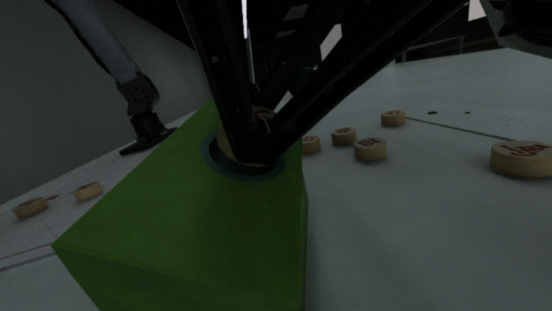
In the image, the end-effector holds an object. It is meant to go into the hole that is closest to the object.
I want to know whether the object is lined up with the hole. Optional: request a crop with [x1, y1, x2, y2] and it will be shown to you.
[200, 100, 320, 220]
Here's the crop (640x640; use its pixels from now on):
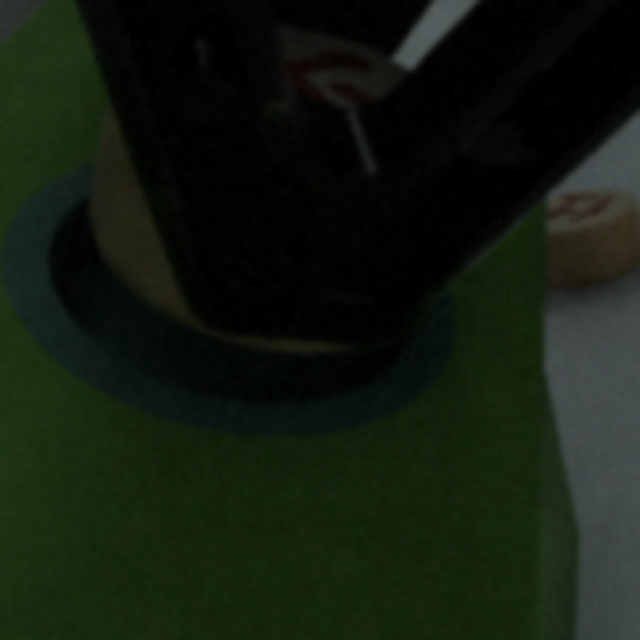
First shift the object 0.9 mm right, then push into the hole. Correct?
Not yet. That move goes the wrong way. Swing the object's back end 3 deg left, pivoting on its leading end. Move the object 0.9 mm left. Then push it straight in.
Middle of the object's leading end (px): [260, 244]
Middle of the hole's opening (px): [240, 273]
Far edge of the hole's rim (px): [263, 180]
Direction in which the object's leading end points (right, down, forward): [-0.31, 0.76, 0.57]
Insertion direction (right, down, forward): [-0.27, 0.77, 0.57]
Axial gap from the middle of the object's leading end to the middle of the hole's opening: 2.8 mm
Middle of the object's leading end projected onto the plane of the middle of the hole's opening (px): [253, 274]
